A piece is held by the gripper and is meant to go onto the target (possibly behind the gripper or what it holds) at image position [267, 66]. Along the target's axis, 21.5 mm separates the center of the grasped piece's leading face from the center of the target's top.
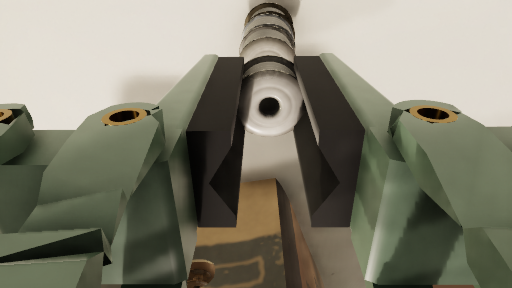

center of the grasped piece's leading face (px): [268, 87]
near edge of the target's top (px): [266, 37]
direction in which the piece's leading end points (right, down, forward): [0.01, -0.60, 0.80]
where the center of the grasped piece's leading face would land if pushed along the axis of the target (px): [267, 56]
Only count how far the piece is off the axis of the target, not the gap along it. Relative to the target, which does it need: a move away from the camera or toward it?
away
